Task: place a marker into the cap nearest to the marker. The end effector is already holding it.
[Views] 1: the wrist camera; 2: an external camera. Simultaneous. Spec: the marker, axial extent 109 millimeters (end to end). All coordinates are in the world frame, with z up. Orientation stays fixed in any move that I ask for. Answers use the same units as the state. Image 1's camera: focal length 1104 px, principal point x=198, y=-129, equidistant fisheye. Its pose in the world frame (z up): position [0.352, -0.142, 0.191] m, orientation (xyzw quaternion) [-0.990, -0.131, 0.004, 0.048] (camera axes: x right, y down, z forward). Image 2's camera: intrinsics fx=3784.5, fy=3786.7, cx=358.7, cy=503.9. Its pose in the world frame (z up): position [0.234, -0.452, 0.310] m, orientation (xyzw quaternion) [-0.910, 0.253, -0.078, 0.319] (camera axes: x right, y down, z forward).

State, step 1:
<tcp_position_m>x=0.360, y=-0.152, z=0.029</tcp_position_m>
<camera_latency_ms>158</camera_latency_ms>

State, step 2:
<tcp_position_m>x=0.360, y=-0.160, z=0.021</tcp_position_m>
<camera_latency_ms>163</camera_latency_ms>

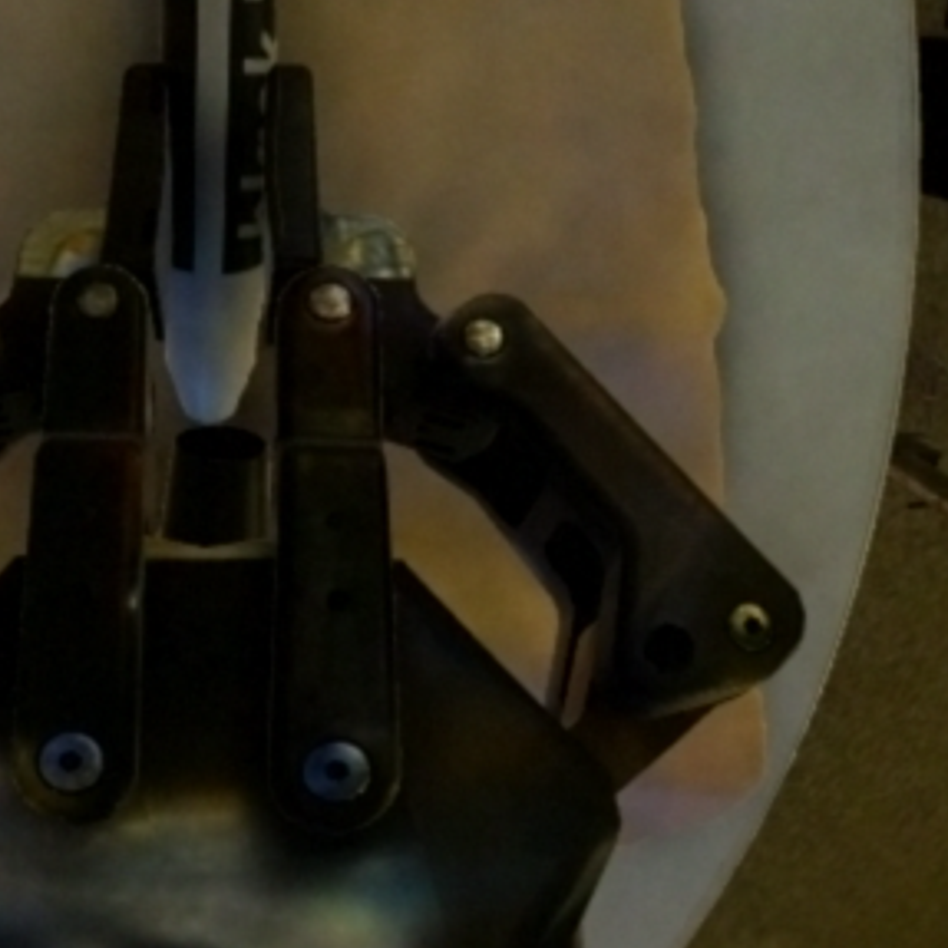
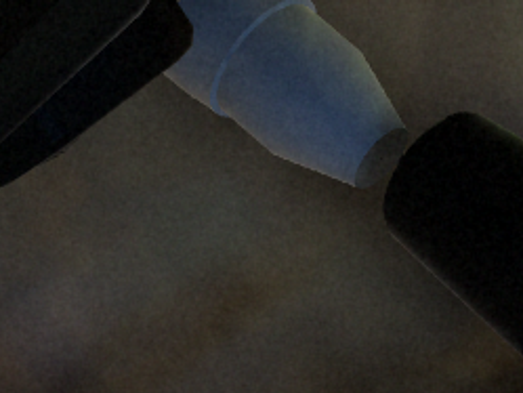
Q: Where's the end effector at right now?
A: x=0.360, y=-0.160, z=0.021
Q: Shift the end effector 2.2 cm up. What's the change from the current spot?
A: x=0.000, y=0.000, z=0.022
